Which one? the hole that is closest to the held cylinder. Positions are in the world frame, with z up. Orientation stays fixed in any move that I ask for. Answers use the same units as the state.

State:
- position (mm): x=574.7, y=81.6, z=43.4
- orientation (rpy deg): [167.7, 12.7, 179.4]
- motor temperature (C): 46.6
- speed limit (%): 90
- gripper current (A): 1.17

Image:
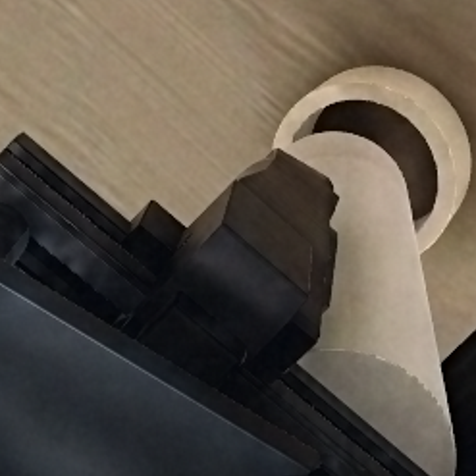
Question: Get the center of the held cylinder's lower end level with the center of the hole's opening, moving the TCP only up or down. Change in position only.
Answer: x=0.0, y=0.0, z=-17.4
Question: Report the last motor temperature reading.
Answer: 46.6 C
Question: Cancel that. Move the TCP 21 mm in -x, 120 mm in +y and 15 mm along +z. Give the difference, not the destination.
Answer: x=-21.0, y=120.0, z=15.0
